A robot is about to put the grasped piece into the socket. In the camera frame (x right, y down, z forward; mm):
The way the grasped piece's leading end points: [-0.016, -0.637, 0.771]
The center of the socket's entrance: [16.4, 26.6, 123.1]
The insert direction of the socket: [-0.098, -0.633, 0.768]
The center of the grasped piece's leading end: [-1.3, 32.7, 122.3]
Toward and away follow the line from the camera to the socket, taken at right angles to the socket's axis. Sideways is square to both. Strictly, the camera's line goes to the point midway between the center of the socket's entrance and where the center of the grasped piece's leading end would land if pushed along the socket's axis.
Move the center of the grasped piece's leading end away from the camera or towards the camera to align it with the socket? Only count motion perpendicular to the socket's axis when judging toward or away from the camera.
Towards

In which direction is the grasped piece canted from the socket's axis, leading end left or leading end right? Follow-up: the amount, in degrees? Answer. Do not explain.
Right, 5°

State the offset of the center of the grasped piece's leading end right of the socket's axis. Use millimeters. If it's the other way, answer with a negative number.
-18.4
